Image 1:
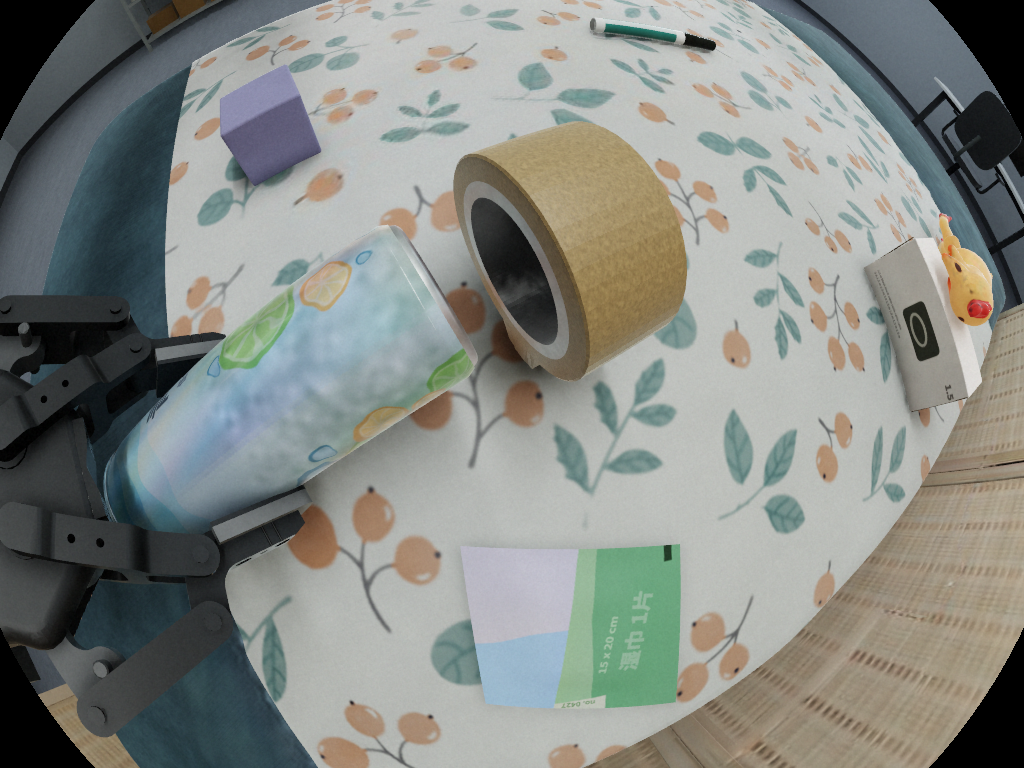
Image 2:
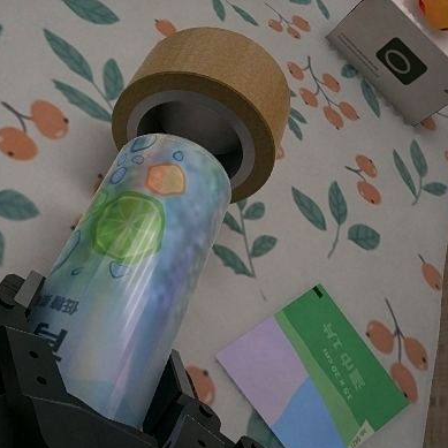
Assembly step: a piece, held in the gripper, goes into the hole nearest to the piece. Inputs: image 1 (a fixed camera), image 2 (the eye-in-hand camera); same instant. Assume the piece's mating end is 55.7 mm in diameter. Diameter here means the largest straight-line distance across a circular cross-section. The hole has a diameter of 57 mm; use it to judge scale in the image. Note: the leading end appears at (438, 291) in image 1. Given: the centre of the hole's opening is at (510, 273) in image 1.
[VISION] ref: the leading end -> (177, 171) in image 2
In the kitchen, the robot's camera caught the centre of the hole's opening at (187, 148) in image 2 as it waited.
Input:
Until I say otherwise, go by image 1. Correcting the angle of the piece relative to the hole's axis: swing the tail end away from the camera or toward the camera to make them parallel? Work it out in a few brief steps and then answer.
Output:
If it were straight, the piece would be seen about 83° from end-on
It's seen about 88° from end-on
Its tail end leans 88 - 83 = 5° away from the camera, so its leading end points toward the camera
=> Toward
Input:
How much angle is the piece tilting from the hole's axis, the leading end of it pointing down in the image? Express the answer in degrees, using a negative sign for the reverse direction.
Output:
-4
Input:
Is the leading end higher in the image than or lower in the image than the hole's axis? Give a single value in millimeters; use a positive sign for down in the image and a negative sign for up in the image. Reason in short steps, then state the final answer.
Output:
Leading end at (438, 291), hole at (510, 273)
Gap along the axis ≈ 26.3 mm
Pushed straight in, it lands at (509, 256)
Its miss has a component of 15.3 px up in the image
Scale that way ≈ 2.92 px/mm
Offset = 15.3 / 2.92 = 5.2 mm
=> -5.2
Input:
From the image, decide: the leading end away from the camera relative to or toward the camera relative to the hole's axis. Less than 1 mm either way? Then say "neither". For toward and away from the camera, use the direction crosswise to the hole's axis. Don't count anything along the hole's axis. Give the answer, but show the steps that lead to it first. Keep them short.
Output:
Image 1: leading end at (438, 291), hole at (510, 273)
Image 2: leading end at (177, 171), hole at (187, 148)
Let g be the gap along the axis, d the offset away from image 1's camera, and s the offset downward in image 1
s ≈ -5.2 mm
In image 1 it looks 22.7 mm out along the axis: 0.95 g + 0.31 d + 0.01 s = 22.7
In image 2 it looks 0.2 mm across the axis (right is positive): -0.59 d + 0.8 s = 0.2
Solving: g = 26.4 mm, d = -7.4 mm
=> Toward
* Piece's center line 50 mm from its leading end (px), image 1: (310, 376)
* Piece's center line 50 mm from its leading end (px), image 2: (134, 260)
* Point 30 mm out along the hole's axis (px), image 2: (168, 188)
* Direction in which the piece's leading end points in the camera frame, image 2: [0.41, -0.80, 0.44]
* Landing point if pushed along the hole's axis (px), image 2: (193, 136)
